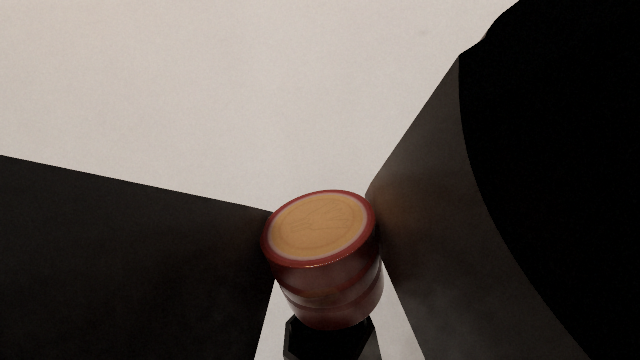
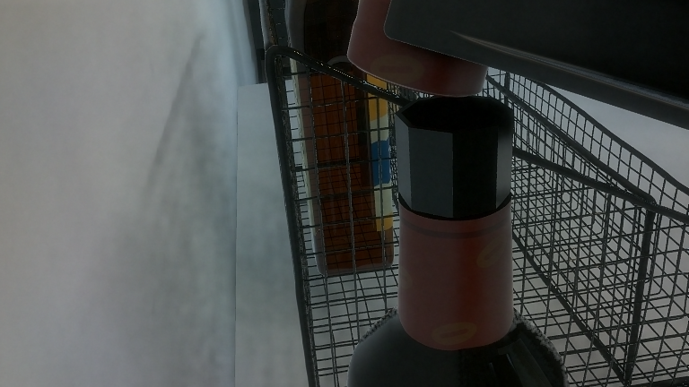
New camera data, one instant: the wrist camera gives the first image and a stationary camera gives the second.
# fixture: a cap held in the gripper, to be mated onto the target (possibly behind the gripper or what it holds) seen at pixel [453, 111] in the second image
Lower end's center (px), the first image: (333,278)
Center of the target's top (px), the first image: (326,324)
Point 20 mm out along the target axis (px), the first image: (310,261)
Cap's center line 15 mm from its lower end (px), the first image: (323,244)
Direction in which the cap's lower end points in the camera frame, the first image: [0.23, 0.87, 0.43]
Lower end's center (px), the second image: (412,77)
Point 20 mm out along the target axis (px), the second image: (452,23)
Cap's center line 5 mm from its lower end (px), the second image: (418,55)
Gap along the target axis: 8 mm
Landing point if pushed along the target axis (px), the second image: (413,110)
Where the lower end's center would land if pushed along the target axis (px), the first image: (338,300)

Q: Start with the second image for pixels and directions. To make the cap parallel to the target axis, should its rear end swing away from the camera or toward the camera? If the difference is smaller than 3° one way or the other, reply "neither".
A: Toward

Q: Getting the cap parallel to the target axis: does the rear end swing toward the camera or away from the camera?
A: Toward

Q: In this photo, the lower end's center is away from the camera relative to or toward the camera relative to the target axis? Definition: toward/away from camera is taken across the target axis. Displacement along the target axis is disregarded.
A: Away

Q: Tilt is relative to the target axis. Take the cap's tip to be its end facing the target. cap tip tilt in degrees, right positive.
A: -18

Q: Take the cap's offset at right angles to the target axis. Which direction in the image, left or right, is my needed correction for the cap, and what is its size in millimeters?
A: Right, 9 mm

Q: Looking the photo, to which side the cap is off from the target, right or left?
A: Left

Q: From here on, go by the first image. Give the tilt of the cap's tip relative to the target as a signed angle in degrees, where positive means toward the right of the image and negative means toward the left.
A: +3°

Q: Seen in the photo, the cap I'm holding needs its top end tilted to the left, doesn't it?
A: No
